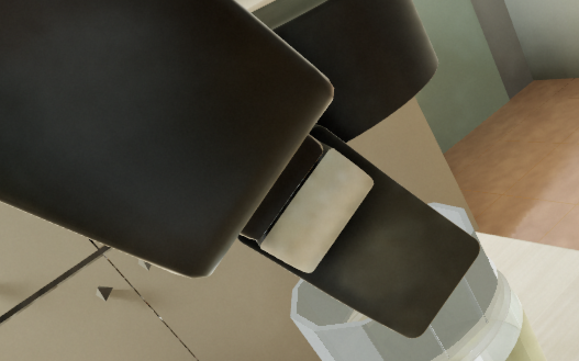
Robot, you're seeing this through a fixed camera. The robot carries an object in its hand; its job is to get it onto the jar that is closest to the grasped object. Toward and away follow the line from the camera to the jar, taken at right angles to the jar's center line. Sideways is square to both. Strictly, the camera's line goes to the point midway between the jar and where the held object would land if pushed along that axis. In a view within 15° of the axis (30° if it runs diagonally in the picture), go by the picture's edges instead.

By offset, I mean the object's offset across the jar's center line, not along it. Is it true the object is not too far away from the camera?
No
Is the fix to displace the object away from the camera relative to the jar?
No
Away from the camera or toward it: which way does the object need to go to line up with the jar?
toward
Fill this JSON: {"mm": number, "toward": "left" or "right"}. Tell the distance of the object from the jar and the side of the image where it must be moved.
{"mm": 5, "toward": "left"}
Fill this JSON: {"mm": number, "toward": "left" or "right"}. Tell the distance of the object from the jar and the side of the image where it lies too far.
{"mm": 5, "toward": "right"}
